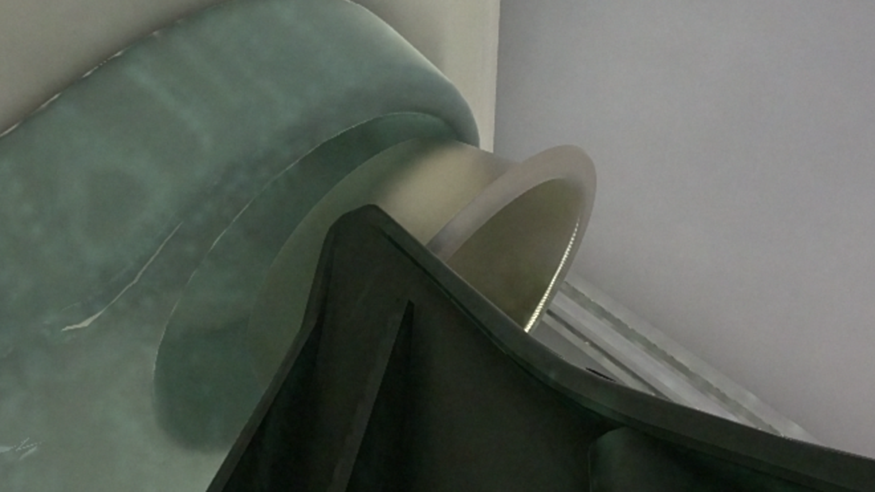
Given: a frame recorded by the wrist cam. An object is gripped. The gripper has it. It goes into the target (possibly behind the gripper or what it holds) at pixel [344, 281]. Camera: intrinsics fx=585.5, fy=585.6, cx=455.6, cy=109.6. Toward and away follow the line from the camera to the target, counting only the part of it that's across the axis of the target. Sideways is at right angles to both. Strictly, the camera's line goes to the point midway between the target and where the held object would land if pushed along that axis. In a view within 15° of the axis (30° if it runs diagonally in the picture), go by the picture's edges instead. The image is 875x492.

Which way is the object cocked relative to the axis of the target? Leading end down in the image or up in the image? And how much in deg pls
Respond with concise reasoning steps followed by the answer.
Leading end at (371, 257)
10 mm back along its center line: (392, 275)
If it were straight, that would be at (392, 275)
The difference has a component of 0.6 px down in the image
At about 3.21 px/mm, that's 0.6 / 3.21 = 0.2 mm
Its tail end leans asin(0.2 / 10) = 1° that way, so its leading end points up in the image
So: Up, 1°
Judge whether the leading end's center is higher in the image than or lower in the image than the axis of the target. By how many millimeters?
Higher, 11.4 mm
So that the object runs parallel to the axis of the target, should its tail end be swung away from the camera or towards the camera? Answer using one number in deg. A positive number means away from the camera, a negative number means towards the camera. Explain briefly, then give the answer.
Leading end at (371, 257)
10 mm back along its center line: (392, 275)
If it were straight, that would be at (392, 275)
The difference has a component of 0.2 px away from the camera
At about 1.34 px/mm, that's 0.2 / 1.34 = 0.1 mm
Its tail end leans asin(0.1 / 10) = 1° that way, so its leading end points towards the camera
So: -1
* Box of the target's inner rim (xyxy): [152, 113, 468, 452]
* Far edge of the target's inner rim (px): (401, 326)
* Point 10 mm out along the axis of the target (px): (365, 300)
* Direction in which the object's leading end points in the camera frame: [-0.74, -0.47, 0.49]
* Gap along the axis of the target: 2.3 mm
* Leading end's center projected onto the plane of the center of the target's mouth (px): (367, 253)
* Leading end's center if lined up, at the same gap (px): (349, 286)
